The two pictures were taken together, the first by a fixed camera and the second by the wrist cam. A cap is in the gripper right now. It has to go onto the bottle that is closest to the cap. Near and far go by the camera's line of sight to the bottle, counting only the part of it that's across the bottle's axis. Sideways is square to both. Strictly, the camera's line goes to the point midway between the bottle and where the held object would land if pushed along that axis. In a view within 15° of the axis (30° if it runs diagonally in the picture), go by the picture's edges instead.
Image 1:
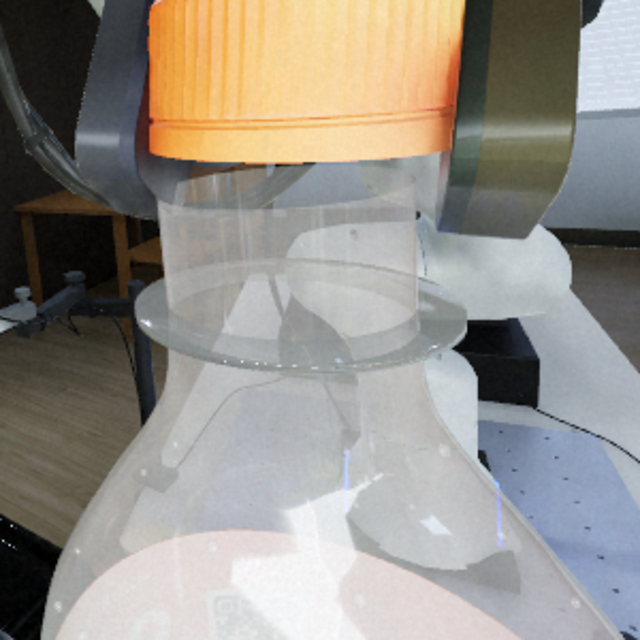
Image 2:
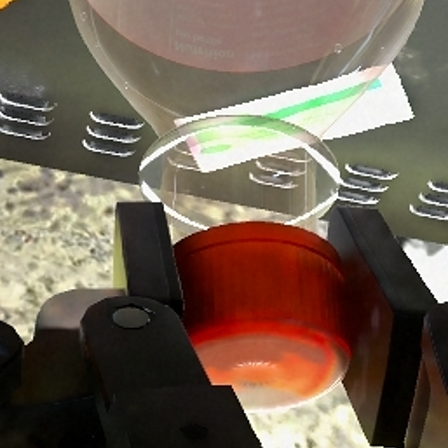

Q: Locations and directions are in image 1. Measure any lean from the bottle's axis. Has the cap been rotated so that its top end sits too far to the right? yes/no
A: yes
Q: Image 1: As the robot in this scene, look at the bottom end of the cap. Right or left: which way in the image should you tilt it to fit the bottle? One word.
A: right
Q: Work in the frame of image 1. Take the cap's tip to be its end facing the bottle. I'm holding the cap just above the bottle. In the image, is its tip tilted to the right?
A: No
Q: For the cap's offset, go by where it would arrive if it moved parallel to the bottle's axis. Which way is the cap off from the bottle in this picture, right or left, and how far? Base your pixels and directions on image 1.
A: Right, 1.6 mm
